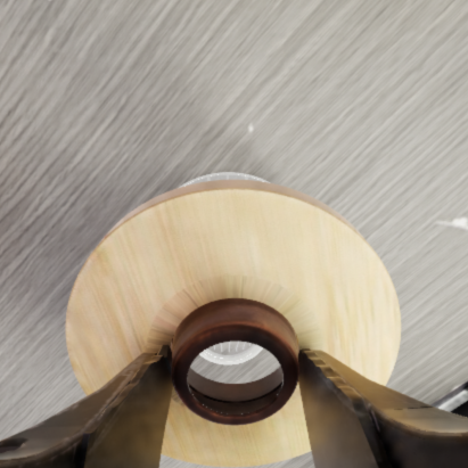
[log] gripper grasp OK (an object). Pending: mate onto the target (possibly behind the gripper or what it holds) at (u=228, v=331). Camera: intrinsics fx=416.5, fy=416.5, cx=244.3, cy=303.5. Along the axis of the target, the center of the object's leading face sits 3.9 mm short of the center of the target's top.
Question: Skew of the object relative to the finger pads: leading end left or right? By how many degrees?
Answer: 0°
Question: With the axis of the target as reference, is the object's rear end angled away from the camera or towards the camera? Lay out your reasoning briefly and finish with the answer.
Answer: If it were straight, the object would be seen about 31° from end-on
It's seen about 33° from end-on
Its rear end leans 33 - 31 = 2° away from the camera, so its leading end points towards the camera
So: Away
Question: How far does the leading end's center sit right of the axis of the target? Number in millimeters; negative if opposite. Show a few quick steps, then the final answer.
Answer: Leading end at (235, 336), target at (228, 331)
Gap along the axis ≈ 3.9 mm
Pushed straight on, it lands at (234, 331)
Its miss has a component of 6.7 px right
Scale that way ≈ 2.51 px/mm
Offset = 6.7 / 2.51 = 2.7 mm
So: +2.7
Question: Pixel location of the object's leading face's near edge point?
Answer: (236, 178)
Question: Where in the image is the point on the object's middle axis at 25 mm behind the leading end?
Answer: (235, 376)
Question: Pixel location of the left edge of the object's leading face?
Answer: (78, 336)
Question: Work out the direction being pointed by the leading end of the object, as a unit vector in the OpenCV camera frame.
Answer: [-0.03, -0.48, 0.88]
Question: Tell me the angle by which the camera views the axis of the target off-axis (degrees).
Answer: 30°
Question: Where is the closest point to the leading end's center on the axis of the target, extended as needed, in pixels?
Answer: (228, 336)
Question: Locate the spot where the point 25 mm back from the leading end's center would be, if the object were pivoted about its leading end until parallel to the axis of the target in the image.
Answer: (235, 374)
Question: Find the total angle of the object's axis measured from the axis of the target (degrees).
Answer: 2°
